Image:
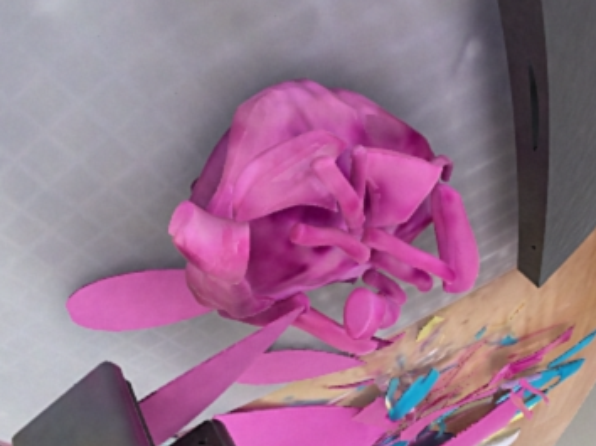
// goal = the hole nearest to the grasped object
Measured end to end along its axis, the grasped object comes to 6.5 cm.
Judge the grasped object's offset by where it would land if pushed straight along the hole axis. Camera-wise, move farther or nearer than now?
Farther
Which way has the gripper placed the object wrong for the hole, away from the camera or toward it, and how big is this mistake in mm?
Toward the camera, 5 mm.
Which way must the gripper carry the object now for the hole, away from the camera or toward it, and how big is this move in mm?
Away from the camera, 5 mm.
